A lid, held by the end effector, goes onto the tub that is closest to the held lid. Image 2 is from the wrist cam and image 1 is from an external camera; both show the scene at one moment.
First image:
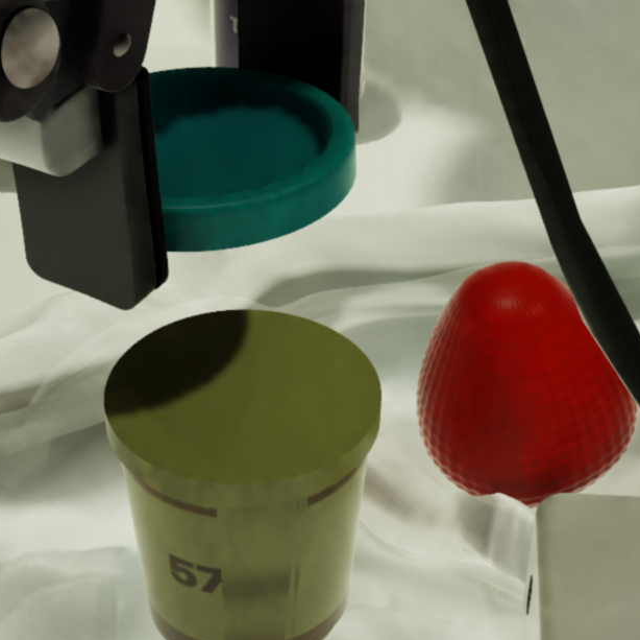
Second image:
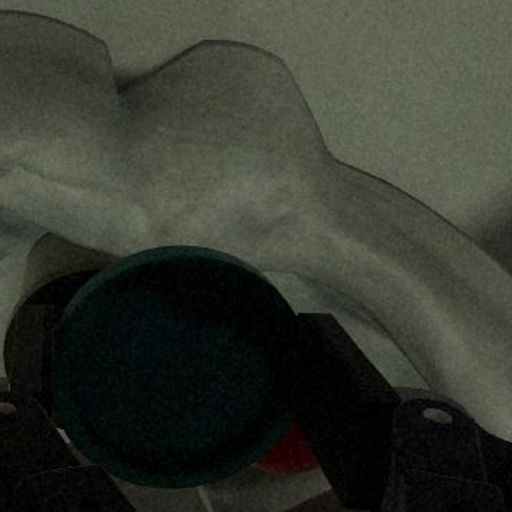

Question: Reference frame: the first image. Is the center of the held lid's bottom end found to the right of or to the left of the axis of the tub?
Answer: Left
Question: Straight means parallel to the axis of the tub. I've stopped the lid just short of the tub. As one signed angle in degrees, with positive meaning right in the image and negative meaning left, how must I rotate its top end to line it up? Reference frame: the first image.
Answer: 3°
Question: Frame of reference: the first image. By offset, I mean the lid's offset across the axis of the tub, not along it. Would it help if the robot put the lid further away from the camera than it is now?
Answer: No
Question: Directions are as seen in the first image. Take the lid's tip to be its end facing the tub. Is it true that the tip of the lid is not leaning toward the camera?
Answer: No
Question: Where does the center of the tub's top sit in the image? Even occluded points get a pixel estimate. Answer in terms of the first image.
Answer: (244, 389)
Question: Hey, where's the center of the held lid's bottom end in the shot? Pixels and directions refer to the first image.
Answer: (203, 172)
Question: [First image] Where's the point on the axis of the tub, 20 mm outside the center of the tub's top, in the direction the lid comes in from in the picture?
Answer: (242, 292)
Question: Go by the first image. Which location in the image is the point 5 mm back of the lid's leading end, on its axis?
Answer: (200, 145)
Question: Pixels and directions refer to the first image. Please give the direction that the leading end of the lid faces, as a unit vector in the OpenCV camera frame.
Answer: [-0.01, 0.82, 0.58]
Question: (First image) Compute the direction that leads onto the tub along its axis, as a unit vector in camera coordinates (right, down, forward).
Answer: [-0.08, 0.80, 0.60]
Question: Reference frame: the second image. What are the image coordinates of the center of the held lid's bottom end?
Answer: (173, 363)
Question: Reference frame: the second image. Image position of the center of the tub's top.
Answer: (97, 356)
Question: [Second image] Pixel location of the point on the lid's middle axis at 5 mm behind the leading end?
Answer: (177, 374)
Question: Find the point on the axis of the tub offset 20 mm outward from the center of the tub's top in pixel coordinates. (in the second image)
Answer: (103, 400)
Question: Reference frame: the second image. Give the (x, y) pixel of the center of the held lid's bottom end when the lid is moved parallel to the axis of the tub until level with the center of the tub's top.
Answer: (153, 299)
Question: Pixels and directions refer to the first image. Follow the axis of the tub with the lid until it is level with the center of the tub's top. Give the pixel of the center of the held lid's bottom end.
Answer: (209, 322)
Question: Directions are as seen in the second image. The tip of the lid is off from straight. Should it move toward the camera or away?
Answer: toward
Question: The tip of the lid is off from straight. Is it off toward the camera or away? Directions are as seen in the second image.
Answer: away
